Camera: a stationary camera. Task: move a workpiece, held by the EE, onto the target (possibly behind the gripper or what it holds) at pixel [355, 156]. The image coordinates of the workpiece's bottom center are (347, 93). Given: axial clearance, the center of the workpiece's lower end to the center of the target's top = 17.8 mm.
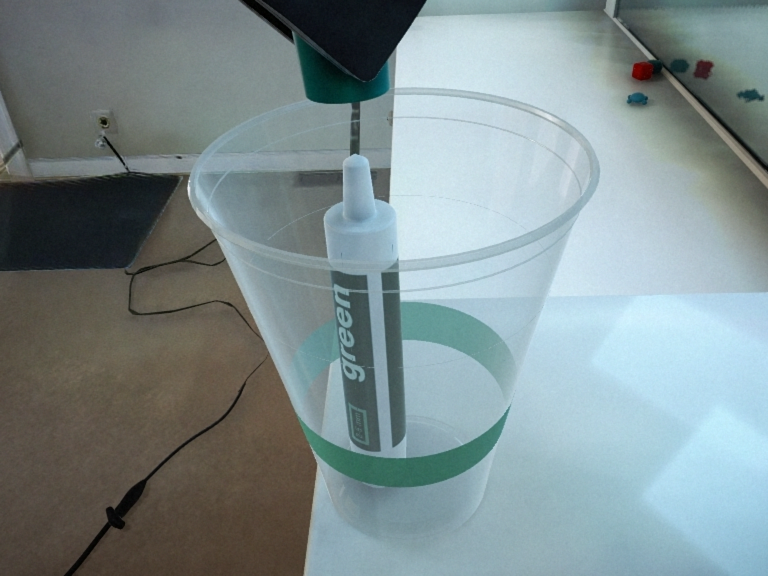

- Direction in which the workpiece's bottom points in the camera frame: [0.11, 0.84, 0.53]
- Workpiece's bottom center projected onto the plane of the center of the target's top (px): (354, 171)
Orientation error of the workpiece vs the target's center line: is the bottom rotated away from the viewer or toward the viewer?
Toward
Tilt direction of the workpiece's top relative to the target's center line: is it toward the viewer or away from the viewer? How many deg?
Away, 3 degrees
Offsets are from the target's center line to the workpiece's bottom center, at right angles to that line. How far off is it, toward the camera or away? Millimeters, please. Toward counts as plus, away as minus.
+8.0 mm
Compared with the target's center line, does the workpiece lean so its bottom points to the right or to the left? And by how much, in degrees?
Right, 3 degrees
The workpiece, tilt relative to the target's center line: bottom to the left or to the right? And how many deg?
Right, 3 degrees
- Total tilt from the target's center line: 5 degrees
